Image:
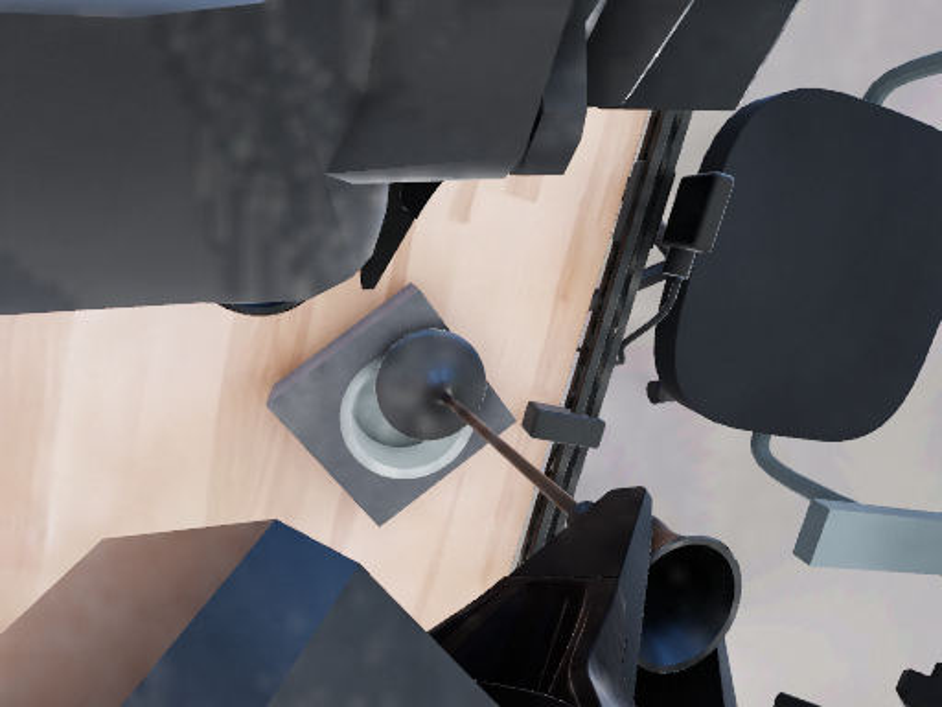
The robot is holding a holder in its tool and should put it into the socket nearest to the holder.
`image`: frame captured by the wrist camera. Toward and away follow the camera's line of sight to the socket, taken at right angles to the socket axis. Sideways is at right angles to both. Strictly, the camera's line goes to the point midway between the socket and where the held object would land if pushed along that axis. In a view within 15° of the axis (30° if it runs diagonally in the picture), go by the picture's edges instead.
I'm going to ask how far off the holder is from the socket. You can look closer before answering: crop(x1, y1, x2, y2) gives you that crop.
crop(280, 130, 760, 610)
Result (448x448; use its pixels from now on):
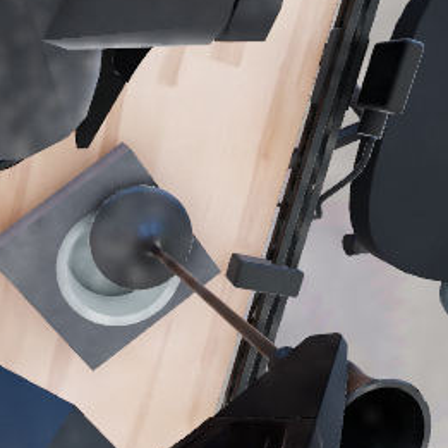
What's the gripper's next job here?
Tilt the holder's tail end 6° left, pivoting on its leading end. Move the holder 20.1 mm left and 14.3 mm away from the camera. Then push it straight in.
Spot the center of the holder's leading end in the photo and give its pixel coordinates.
x=141, y=237
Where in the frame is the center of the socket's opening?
x=121, y=267
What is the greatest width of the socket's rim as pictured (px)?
108 px
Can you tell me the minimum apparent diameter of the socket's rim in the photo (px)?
100 px
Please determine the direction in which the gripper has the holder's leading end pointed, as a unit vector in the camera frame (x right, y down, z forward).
[-0.31, -0.16, 0.94]
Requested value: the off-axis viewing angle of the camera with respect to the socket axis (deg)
21°
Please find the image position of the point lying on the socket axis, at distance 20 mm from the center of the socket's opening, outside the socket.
x=125, y=277
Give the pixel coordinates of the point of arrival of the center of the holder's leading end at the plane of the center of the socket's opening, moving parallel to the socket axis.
x=140, y=235
